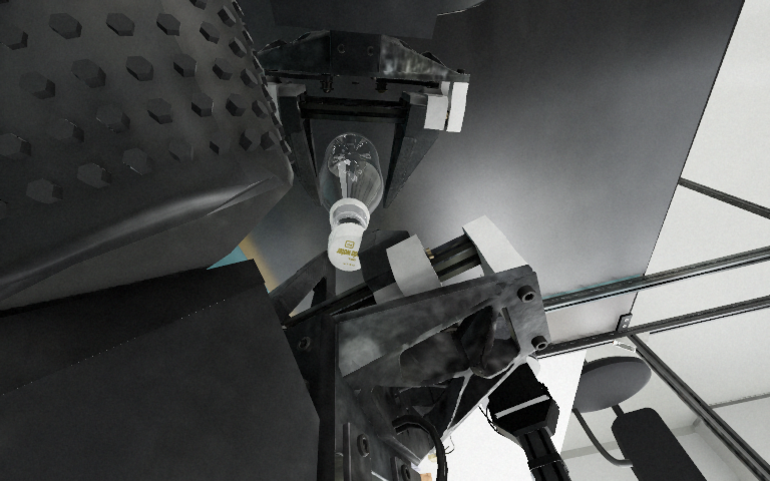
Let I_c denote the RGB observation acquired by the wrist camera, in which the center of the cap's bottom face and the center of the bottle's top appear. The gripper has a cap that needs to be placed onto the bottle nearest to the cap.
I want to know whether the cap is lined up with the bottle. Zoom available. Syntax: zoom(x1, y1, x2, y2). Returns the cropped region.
zoom(290, 180, 400, 290)
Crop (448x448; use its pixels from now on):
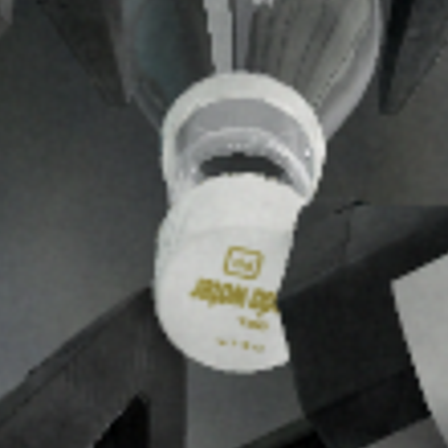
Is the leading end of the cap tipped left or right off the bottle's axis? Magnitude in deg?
Left, 1°
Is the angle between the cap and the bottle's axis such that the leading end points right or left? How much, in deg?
Left, 1°
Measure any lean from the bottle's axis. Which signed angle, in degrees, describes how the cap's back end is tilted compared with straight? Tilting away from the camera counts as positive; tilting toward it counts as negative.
-4°
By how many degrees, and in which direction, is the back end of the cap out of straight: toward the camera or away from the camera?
4°, toward the camera
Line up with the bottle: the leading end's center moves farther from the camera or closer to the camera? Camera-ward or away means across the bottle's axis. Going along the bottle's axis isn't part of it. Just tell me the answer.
Closer
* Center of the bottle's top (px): x=240, y=206
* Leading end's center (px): x=242, y=248
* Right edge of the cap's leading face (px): x=326, y=251
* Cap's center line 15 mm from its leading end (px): x=242, y=291
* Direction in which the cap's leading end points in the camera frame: [-0.12, -0.48, 0.87]
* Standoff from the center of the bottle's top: 3 mm
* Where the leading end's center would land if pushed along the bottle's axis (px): x=242, y=240
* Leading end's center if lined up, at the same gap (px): x=239, y=214
